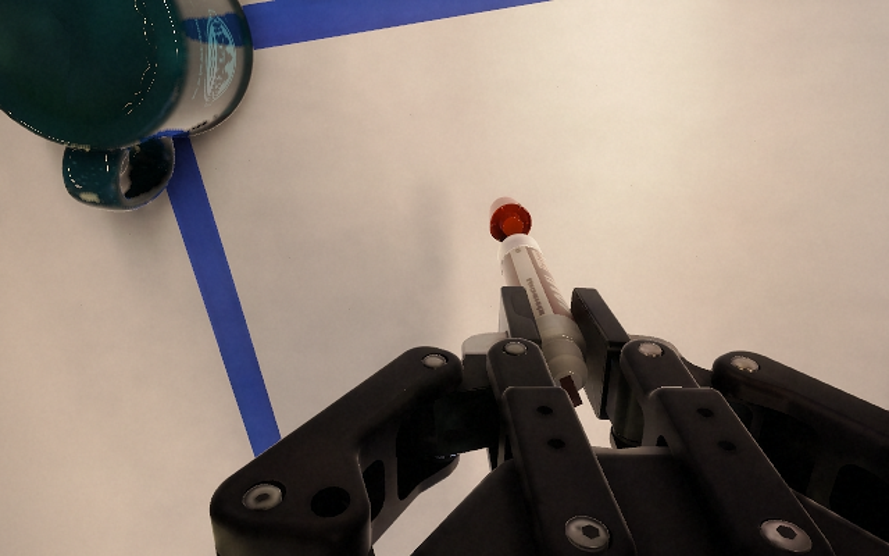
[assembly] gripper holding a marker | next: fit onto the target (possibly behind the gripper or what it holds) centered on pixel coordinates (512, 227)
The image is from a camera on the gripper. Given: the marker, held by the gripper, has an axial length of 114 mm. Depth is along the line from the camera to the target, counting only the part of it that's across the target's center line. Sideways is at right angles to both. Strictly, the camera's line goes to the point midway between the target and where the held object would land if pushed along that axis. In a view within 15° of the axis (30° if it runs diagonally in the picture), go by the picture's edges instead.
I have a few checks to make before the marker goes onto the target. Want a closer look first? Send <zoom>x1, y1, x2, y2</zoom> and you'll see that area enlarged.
<zoom>460, 180, 600, 320</zoom>
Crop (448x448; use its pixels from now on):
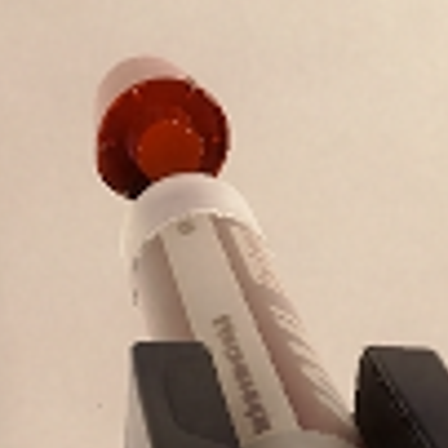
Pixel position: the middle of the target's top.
(169, 153)
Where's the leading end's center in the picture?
(187, 237)
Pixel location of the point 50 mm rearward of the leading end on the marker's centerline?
(243, 384)
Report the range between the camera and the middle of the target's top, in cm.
24.7 cm
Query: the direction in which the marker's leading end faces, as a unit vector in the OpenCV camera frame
[0.00, -0.35, 0.94]
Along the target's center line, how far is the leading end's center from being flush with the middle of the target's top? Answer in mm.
8.3 mm
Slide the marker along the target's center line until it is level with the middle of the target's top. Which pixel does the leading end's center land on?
(179, 219)
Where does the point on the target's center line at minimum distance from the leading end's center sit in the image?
(177, 170)
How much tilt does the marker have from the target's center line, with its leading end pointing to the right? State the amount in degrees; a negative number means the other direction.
1.5
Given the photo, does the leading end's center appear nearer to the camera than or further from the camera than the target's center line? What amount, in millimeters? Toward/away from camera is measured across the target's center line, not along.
further, 9.0 mm
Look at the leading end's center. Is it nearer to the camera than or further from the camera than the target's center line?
further
